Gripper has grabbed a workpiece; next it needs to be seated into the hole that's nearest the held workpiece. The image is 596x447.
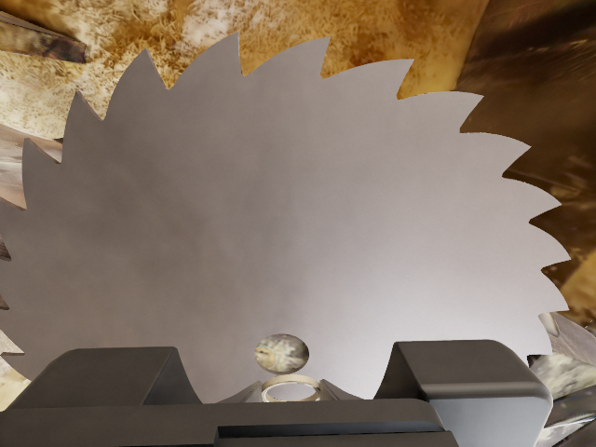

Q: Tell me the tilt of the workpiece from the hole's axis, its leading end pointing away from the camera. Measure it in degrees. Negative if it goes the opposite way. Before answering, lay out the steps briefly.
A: If it were straight, the workpiece would be seen about 52° from end-on
It's seen about 66° from end-on
Its rear end leans 66 - 52 = 14° farther from the camera, so its leading end points closer to the camera
Answer: -14

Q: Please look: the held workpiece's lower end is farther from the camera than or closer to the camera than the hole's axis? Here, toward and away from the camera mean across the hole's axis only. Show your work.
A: Leading end at [291, 389], hole at [281, 355]
Gap along the axis ≈ 19.1 mm
Pushed straight in, it lands at [291, 358]
Its miss has a component of 3.3 px farther from the camera
Scale that way ≈ 1.34 px/mm
Offset = 3.3 / 1.34 = 2.5 mm
Answer: farther

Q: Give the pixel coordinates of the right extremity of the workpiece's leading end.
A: [321, 388]

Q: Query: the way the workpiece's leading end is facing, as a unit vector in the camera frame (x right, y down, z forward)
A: [-0.03, -0.60, 0.80]

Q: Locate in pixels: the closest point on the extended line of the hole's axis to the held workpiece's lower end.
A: [280, 385]
